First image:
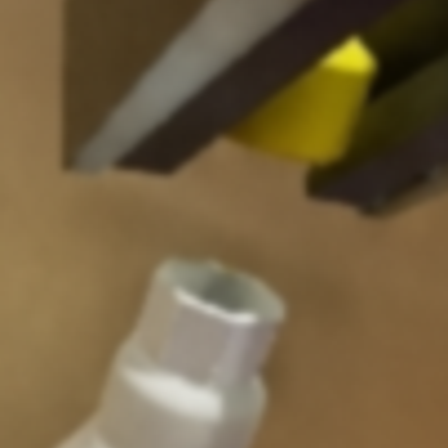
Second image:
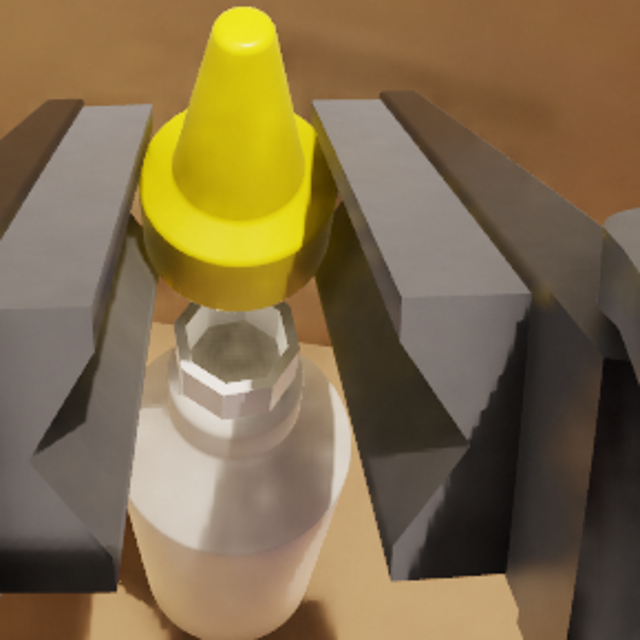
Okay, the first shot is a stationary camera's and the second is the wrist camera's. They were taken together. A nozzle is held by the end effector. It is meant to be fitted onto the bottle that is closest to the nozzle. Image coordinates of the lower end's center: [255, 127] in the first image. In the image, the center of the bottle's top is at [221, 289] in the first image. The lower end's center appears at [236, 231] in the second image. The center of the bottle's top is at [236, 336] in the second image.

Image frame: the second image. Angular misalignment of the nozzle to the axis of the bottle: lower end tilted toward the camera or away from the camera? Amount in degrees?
0°

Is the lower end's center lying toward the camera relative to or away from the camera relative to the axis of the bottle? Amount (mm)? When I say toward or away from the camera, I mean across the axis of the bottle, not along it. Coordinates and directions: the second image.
Away, 4 mm

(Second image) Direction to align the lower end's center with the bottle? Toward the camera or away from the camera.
Toward

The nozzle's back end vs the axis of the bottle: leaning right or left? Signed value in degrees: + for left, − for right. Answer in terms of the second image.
0
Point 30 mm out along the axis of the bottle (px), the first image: [312, 32]
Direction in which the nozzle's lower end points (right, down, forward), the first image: [-0.35, 0.82, 0.46]
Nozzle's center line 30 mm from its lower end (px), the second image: [242, 56]
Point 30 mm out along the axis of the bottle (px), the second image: [240, 205]
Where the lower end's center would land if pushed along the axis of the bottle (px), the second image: [234, 304]
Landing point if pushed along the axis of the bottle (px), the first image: [205, 271]

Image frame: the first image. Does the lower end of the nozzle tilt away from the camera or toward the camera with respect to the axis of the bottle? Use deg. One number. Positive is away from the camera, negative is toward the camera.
0

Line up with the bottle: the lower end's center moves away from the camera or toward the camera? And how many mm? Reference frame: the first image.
Toward, 4 mm

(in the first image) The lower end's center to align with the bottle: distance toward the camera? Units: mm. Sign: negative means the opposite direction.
4
